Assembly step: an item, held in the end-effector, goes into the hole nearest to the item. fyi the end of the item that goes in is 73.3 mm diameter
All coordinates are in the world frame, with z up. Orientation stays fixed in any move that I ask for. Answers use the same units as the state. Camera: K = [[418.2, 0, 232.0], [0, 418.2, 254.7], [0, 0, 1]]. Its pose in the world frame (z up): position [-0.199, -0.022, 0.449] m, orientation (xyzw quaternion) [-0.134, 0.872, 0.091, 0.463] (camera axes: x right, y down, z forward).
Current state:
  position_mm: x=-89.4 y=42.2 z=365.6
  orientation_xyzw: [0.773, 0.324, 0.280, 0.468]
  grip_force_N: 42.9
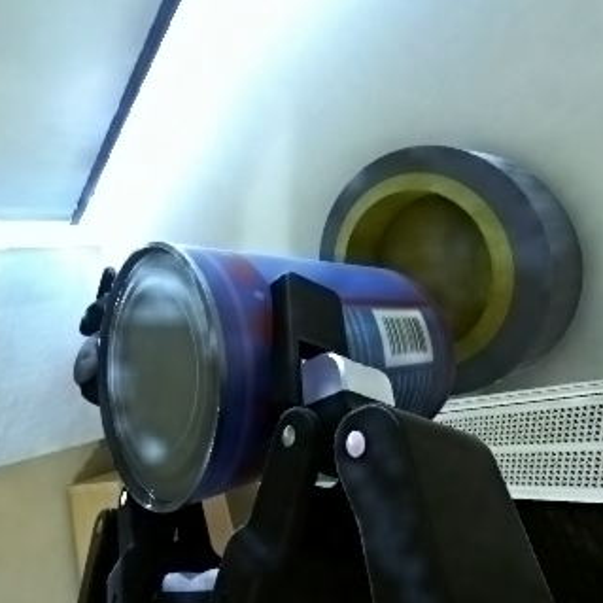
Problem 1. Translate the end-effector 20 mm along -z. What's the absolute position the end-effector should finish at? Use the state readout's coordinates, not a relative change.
x=-89.4 y=42.2 z=345.6

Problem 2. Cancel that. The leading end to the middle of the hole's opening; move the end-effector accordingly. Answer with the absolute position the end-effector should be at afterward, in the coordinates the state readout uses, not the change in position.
x=-77.3 y=10.4 z=337.3
